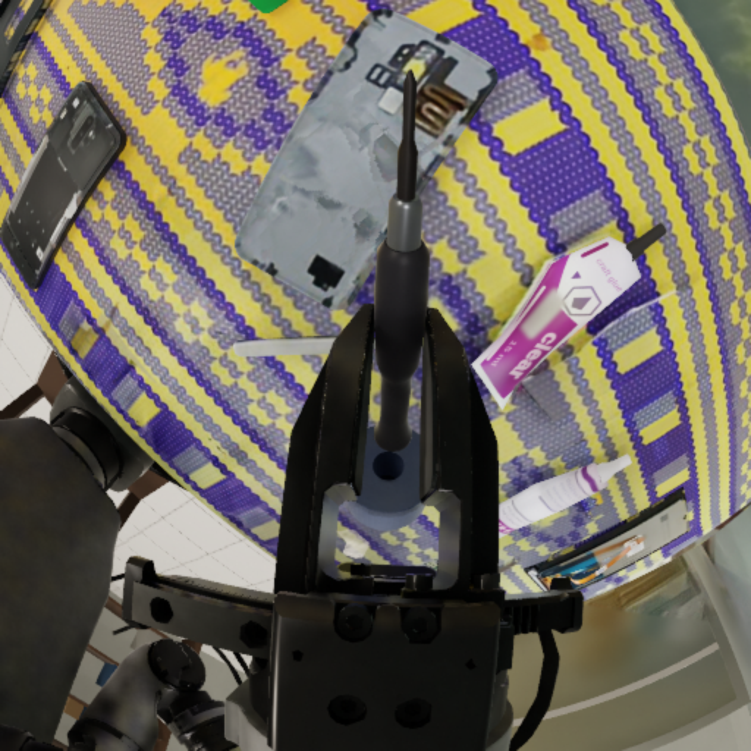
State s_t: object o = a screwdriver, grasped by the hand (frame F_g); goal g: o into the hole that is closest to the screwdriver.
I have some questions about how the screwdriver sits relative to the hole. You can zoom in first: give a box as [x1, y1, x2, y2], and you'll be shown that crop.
[230, 320, 460, 550]
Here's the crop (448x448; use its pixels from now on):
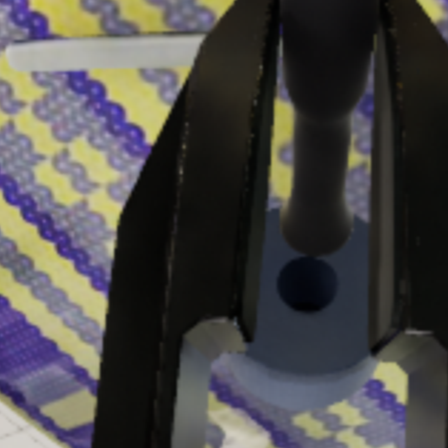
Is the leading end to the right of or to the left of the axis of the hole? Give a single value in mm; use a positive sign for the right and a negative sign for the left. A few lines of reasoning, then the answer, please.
Leading end at (316, 225), hole at (307, 284)
Gap along the axis ≈ 41.4 mm
Pushed straight in, it lands at (309, 299)
Its miss has a component of 2.8 px to the right
Scale that way ≈ 3.79 px/mm
Offset = 2.8 / 3.79 = 0.7 mm
Final answer: 0.7
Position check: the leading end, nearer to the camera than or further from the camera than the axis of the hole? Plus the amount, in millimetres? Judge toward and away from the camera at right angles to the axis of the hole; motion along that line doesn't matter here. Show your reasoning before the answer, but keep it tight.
Leading end at (316, 225), hole at (307, 284)
Gap along the axis ≈ 41.4 mm
Pushed straight in, it lands at (309, 299)
Its miss has a component of 15.3 px nearer to the camera
Scale that way ≈ 3.45 px/mm
Offset = 15.3 / 3.45 = 4.4 mm
Final answer: nearer, 4.4 mm
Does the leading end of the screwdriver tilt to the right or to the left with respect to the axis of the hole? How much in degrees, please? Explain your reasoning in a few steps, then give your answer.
Leading end at (316, 225)
50 mm back along its center line: (325, 73)
If it were straight, that would be at (329, 73)
The difference has a component of 4.0 px to the left
At about 6.37 px/mm, that's 4.0 / 6.37 = 0.6 mm
Its rear end leans asin(0.6 / 50) = 1° that way, so its leading end points to the right
Final answer: right, 1°
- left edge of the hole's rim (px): (276, 281)
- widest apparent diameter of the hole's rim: 62 px
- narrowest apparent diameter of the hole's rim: 56 px
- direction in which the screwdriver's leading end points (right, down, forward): [0.01, 0.61, 0.79]
